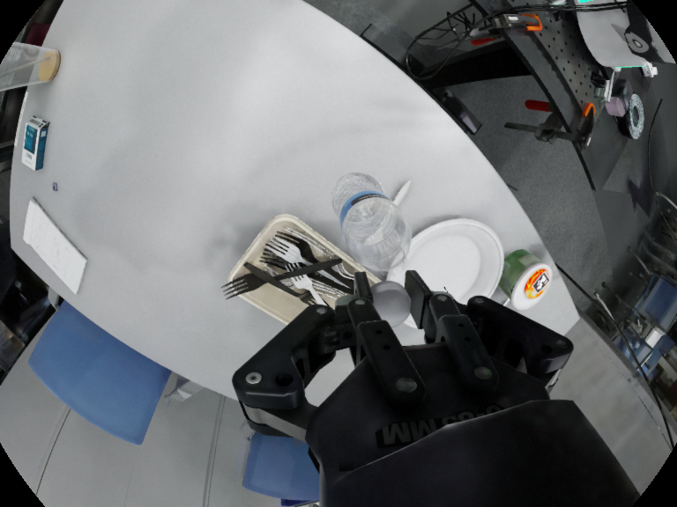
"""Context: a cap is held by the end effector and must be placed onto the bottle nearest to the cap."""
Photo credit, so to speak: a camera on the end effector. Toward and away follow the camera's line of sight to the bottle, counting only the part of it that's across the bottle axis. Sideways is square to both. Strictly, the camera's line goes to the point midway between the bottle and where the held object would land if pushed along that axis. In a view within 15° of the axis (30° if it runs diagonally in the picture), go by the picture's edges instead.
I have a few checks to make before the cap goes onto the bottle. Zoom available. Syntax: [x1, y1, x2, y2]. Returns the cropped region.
[320, 220, 440, 340]
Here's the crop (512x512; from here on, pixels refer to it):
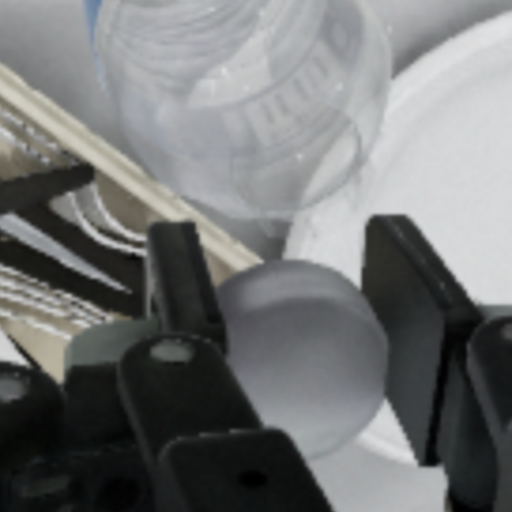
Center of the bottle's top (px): [309, 186]
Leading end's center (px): [278, 343]
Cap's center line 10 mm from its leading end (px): [292, 379]
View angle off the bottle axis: 34 deg
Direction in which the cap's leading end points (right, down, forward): [-0.05, -0.36, 0.93]
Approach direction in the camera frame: [-0.09, -0.46, 0.88]
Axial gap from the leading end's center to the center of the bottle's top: 35.8 mm
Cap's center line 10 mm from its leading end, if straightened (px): [294, 385]
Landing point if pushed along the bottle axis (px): [231, 219]
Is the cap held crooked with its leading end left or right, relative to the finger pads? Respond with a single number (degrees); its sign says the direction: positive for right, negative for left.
-1
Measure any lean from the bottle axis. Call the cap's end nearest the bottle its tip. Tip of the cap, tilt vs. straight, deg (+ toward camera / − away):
-7°
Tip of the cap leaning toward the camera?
No
